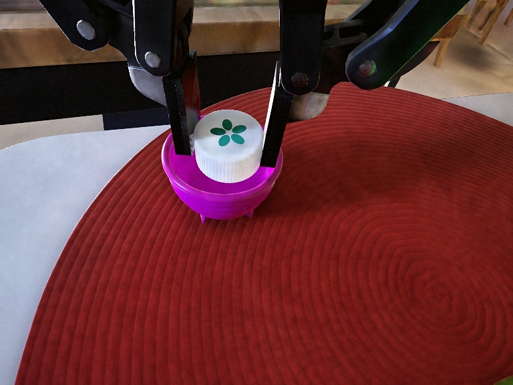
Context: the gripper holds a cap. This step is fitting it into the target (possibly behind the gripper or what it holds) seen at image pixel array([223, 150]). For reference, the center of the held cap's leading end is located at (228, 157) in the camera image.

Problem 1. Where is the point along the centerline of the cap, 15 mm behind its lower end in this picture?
(229, 134)
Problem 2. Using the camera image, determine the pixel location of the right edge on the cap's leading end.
(260, 158)
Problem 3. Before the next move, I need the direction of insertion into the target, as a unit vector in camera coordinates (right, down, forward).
[-0.10, 0.62, 0.78]
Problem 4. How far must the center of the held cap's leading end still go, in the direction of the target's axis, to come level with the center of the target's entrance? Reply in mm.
4.9 mm
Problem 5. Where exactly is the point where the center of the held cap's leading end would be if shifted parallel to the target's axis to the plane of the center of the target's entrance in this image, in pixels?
(228, 164)
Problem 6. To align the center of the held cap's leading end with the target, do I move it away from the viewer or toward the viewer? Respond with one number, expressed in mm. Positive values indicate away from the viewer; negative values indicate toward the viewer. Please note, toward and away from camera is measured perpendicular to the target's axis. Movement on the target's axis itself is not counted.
9.5
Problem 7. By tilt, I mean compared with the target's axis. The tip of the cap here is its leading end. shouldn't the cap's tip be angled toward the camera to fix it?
yes
